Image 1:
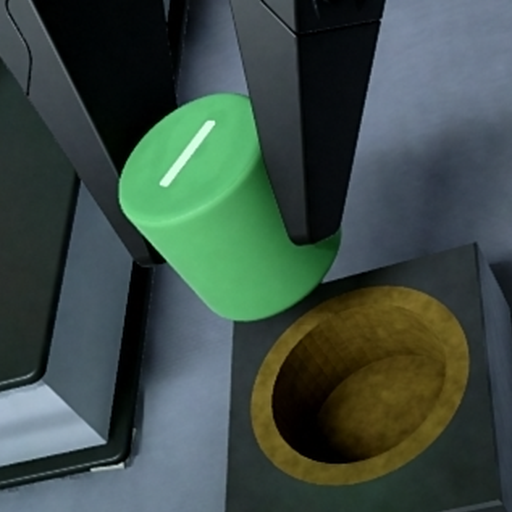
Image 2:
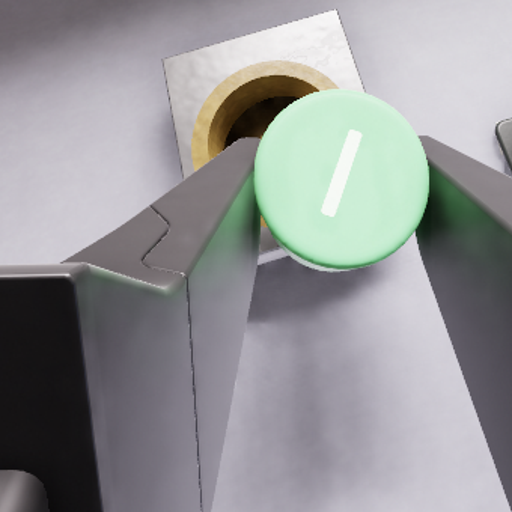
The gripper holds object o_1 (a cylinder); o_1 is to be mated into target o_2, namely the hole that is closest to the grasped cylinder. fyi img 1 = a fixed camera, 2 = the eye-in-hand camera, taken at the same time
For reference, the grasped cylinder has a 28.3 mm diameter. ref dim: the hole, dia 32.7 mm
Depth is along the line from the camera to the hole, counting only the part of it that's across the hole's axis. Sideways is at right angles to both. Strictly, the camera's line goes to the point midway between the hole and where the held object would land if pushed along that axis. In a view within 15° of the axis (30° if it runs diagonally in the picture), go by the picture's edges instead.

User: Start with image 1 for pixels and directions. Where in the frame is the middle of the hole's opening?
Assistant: [357, 381]
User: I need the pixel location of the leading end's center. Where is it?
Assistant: [273, 258]
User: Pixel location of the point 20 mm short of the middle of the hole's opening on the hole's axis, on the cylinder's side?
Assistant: [312, 317]
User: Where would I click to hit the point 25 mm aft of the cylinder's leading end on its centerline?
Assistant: [199, 166]
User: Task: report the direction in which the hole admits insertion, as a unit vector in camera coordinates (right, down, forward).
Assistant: [0.38, 0.56, 0.74]
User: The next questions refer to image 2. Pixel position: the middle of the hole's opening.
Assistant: [274, 138]
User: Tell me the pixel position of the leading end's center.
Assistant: [331, 196]
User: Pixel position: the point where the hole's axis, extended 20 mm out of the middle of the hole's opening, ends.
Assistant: [261, 114]
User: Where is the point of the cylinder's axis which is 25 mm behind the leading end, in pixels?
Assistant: [340, 175]
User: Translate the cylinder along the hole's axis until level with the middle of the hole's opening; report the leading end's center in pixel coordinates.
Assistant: [334, 206]
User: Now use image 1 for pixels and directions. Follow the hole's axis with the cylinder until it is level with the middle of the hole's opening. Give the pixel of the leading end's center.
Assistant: [307, 307]
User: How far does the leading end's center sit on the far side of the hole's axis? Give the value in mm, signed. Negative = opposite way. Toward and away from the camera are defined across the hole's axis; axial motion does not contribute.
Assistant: 21.5
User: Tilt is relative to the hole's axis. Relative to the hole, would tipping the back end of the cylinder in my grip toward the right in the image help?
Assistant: Yes
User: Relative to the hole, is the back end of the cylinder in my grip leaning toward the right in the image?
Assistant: No
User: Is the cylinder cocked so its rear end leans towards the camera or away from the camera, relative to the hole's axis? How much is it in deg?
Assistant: away, 5°
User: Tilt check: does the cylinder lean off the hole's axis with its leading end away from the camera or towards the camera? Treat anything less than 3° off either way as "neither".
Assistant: towards
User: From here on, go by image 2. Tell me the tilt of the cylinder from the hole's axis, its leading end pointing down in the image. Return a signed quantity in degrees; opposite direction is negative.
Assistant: -1
